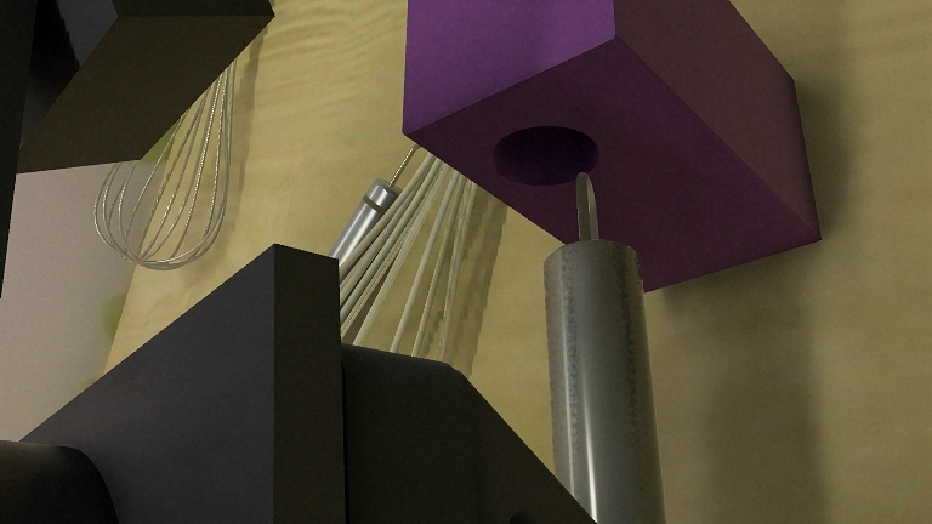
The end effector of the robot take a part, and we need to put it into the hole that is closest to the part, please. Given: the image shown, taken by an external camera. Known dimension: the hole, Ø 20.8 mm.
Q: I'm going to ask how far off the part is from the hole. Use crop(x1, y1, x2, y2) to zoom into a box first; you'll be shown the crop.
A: crop(430, 70, 850, 490)
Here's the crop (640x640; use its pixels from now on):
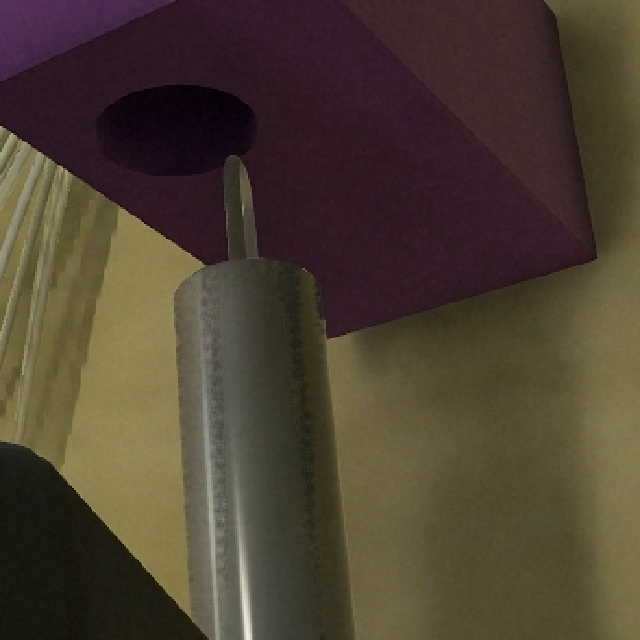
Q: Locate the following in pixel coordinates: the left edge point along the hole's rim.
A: [93, 137]
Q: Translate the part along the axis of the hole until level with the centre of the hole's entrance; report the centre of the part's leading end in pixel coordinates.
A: [235, 144]
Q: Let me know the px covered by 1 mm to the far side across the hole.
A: 4.4
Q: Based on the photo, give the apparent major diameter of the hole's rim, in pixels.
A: 166 px
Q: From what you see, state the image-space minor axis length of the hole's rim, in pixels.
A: 91 px
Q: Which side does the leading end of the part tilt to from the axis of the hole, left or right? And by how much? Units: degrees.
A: Left, 1°
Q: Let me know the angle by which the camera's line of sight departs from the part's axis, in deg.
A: 58°
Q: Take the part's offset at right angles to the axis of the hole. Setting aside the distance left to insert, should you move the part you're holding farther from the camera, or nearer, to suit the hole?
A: Nearer
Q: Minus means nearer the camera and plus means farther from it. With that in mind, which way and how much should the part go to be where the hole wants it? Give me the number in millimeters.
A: -4 mm
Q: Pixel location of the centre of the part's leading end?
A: [236, 162]
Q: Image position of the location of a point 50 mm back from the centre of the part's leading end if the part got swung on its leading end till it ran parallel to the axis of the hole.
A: [257, 544]
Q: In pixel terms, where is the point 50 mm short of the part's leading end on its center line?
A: [266, 542]
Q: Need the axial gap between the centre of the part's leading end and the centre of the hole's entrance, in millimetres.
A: 3 mm
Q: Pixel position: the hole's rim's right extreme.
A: [259, 128]
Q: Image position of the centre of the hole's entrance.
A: [175, 132]
